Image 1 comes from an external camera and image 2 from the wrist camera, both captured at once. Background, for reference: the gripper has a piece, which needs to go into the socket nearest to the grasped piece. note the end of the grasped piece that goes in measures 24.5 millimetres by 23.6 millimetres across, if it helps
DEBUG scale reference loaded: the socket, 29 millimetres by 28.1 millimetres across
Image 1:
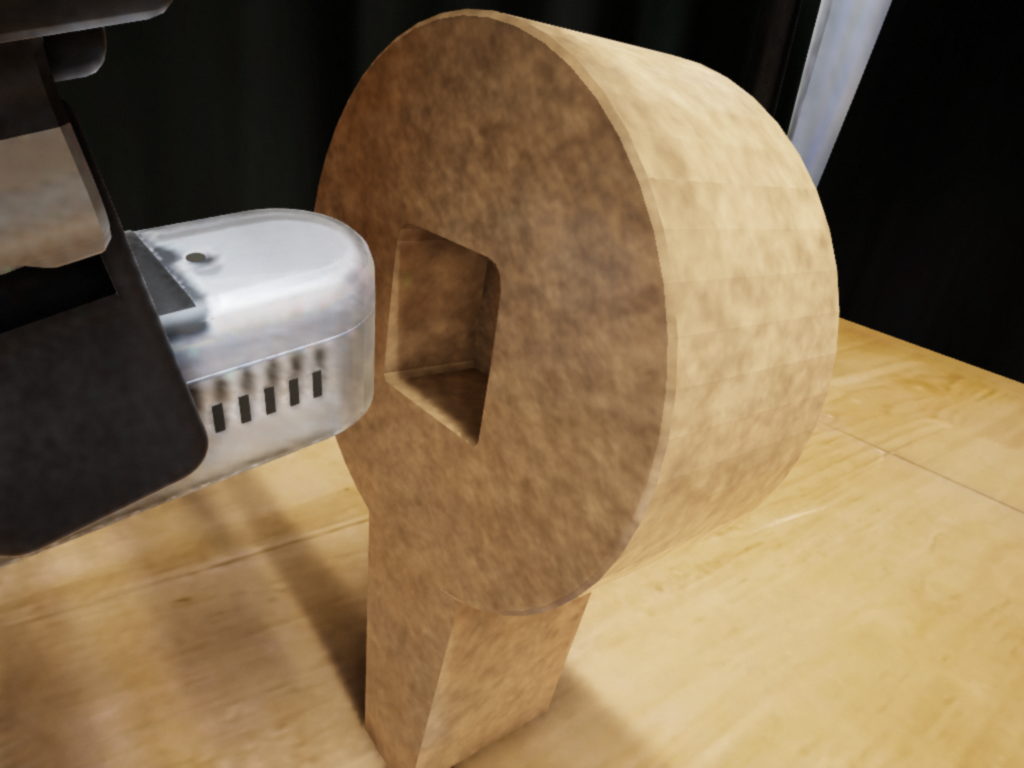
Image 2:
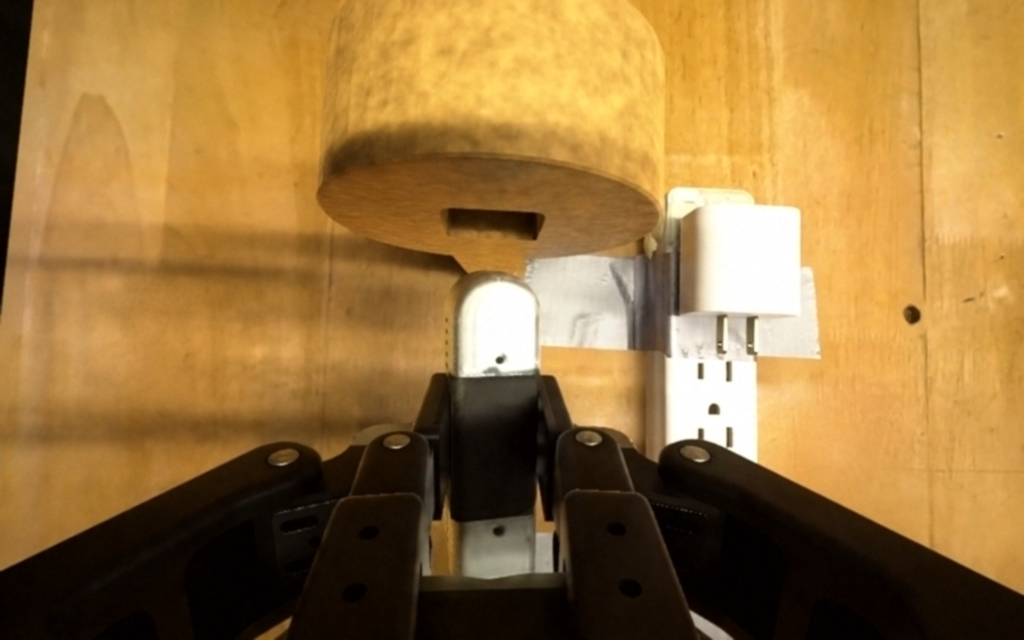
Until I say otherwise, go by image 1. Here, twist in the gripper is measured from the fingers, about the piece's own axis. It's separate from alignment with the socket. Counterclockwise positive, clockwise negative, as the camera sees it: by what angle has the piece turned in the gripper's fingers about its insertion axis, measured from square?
-10°
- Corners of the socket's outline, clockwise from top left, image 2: [436, 207], [548, 212], [536, 240], [447, 236]
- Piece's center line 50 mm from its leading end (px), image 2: [489, 449]
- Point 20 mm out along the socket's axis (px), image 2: [489, 296]
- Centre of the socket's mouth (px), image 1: [436, 329]

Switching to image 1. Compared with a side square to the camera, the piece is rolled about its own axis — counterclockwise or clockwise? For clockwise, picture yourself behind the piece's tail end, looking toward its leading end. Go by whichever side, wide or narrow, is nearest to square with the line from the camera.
Clockwise
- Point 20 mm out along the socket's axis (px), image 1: [319, 342]
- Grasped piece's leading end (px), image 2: [491, 270]
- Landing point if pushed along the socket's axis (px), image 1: [440, 297]
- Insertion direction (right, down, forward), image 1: [0.76, -0.14, 0.64]
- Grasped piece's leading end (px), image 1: [362, 303]
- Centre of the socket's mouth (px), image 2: [492, 226]
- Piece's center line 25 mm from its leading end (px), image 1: [185, 354]
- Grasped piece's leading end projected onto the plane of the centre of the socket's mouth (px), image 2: [493, 220]
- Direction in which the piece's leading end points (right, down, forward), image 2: [0.01, -0.99, -0.11]

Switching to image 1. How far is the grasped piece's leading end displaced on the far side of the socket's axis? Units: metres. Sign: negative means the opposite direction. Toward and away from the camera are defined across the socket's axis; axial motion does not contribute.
-0.0021

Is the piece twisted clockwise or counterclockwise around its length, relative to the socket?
Clockwise

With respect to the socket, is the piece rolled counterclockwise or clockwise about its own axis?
Clockwise

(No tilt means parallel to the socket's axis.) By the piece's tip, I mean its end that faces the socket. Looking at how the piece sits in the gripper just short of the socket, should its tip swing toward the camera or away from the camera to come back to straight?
Its tip should swing 2° away from the camera.

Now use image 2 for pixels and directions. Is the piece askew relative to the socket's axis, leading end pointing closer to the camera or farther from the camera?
Closer

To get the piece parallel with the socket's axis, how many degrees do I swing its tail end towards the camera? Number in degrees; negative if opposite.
11
